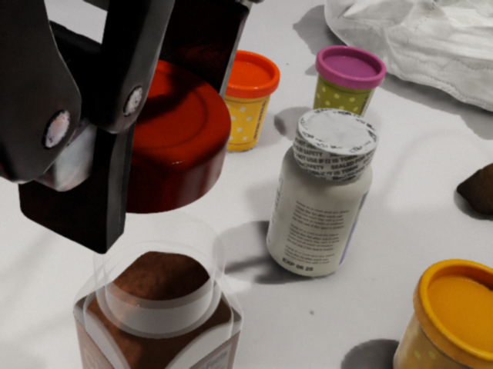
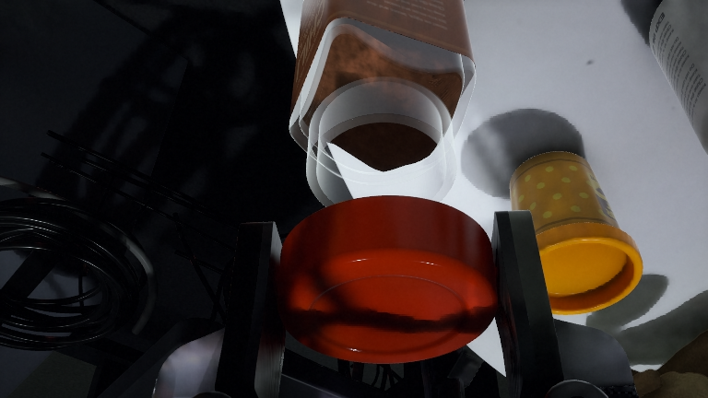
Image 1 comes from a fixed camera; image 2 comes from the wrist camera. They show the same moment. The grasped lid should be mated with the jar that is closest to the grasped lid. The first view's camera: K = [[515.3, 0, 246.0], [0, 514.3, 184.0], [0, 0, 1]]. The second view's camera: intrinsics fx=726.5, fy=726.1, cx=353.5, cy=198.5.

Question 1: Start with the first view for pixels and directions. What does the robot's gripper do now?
Tilt the grasped lid's back end 6 degrees left and 3 degrees to the far side, pivoting on its leading end. Shift the grasped lid 6.7 mm right and 4.5 mm to the near side. Then push it straight on.
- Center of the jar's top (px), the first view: (160, 253)
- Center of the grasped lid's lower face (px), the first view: (136, 148)
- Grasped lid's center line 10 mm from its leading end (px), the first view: (139, 117)
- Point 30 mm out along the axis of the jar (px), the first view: (162, 175)
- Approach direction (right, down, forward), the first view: [-0.13, 0.74, 0.66]
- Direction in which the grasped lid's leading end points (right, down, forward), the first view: [-0.23, 0.70, 0.68]
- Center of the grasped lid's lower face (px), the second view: (385, 259)
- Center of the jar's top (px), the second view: (381, 173)
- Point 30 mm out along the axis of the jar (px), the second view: (384, 265)
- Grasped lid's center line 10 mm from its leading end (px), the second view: (387, 301)
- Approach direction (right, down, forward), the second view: [0.01, -0.71, 0.70]
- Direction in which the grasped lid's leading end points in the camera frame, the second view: [0.00, -0.79, 0.62]
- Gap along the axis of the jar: 35.1 mm
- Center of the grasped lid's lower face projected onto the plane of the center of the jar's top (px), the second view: (382, 149)
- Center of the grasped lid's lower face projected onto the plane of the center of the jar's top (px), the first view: (137, 241)
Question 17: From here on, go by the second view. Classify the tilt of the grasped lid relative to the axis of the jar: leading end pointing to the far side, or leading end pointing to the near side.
Near side
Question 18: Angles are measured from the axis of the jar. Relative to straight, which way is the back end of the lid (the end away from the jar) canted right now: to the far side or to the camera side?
Far side
